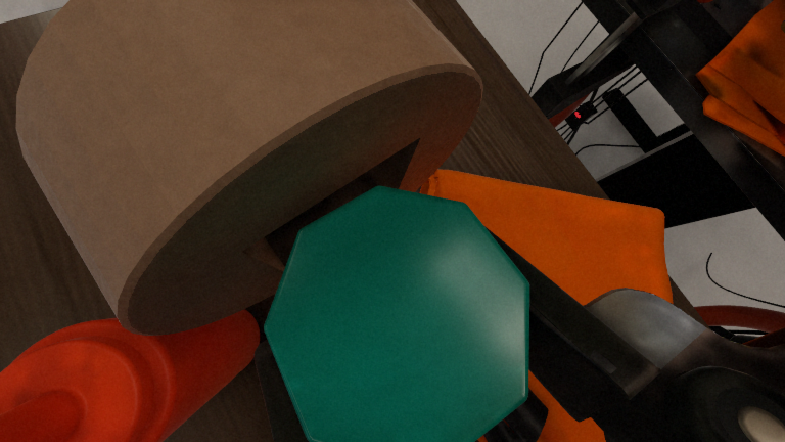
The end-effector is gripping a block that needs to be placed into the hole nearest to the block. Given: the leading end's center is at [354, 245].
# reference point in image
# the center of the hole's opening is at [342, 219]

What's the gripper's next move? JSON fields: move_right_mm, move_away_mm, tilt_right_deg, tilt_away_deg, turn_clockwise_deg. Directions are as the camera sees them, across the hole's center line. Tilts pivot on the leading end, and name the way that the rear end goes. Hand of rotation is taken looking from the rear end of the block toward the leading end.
{"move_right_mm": 1.6, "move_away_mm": 9.2, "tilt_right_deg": 4, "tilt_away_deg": 13, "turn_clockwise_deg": 2}
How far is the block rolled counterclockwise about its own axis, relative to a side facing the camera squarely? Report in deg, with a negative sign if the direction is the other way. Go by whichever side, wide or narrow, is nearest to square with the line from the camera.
-4.2
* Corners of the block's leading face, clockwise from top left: [289, 232], [384, 179], [388, 252], [335, 285]
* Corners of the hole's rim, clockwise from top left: [241, 251], [421, 136], [391, 204], [290, 274]
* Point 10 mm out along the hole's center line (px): [365, 249]
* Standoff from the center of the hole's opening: 8.8 mm
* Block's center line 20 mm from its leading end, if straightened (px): [407, 316]
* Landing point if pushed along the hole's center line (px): [332, 215]
